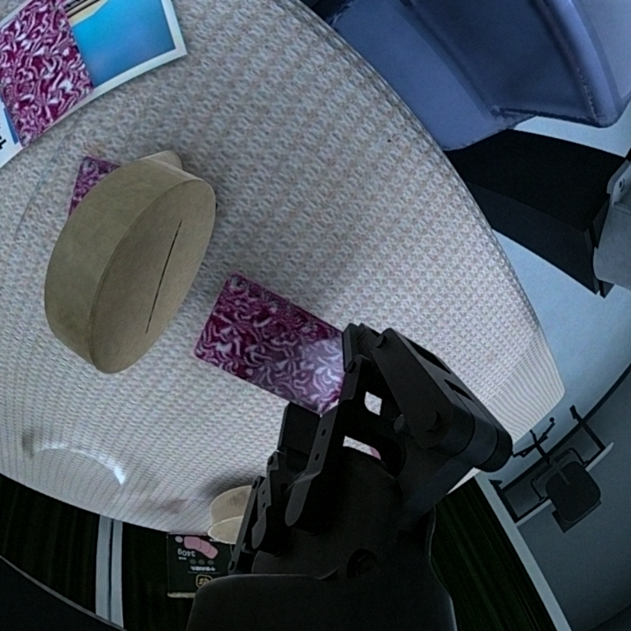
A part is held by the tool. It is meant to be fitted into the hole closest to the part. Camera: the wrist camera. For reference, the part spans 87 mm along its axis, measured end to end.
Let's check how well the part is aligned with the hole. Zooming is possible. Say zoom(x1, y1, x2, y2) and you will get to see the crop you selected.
zoom(90, 150, 410, 470)
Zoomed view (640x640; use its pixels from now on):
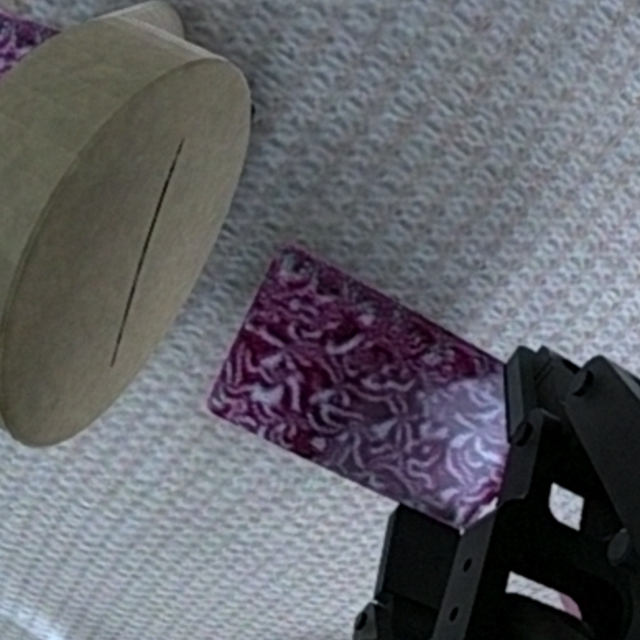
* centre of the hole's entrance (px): [141, 261]
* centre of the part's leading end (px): [239, 330]
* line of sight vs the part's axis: 85 degrees
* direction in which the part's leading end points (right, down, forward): [-0.85, -0.47, -0.22]
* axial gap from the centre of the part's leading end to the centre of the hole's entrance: 20.2 mm
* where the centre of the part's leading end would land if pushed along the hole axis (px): [175, 294]

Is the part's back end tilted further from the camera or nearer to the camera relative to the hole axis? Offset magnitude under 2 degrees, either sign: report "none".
further

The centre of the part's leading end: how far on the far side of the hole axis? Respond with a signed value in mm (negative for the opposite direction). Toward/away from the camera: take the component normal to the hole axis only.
34.0

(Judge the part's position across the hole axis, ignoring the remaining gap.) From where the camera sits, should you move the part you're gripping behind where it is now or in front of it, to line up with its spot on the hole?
In front

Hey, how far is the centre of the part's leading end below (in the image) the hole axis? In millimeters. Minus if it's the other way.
2.7
